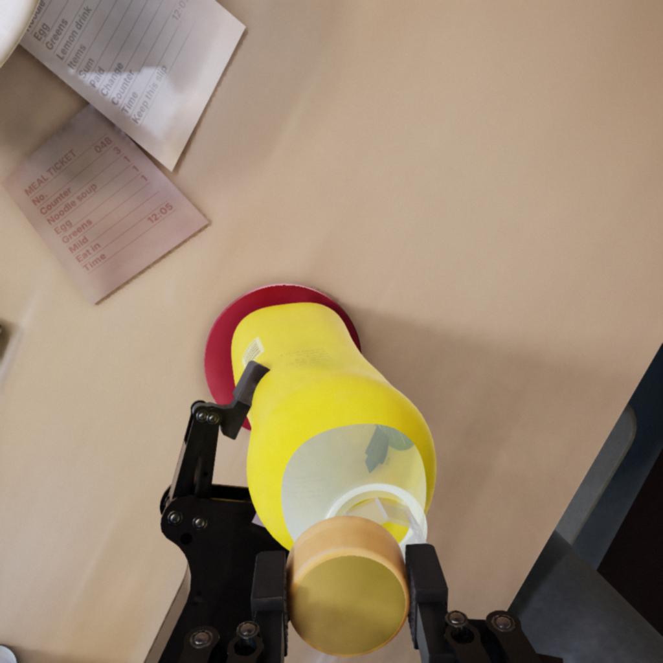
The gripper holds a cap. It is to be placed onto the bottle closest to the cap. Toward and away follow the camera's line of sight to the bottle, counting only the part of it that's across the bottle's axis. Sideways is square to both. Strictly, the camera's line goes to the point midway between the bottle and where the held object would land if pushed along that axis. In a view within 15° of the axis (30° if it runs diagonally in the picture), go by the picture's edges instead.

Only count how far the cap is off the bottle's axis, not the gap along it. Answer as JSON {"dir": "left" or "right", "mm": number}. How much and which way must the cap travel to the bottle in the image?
{"dir": "right", "mm": 11.2}
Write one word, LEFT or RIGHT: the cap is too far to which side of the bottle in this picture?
LEFT
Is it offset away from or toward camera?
Toward
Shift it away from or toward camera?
Away
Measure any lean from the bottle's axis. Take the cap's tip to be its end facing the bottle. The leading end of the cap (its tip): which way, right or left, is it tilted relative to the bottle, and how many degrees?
Right, 8°
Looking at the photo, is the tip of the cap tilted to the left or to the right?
To the right.
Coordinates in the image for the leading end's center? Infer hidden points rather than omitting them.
[345, 568]
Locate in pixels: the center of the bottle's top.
[386, 559]
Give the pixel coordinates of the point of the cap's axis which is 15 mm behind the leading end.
[348, 602]
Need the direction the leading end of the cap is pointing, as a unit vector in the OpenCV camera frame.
[-0.04, -0.24, 0.97]
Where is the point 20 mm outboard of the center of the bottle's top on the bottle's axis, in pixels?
[407, 602]
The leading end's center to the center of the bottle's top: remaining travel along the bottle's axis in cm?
0.38 cm
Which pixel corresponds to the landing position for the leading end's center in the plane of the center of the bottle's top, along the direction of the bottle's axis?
[342, 560]
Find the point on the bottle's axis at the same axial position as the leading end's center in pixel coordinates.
[390, 567]
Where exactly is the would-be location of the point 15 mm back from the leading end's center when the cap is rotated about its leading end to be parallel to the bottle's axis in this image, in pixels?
[357, 601]
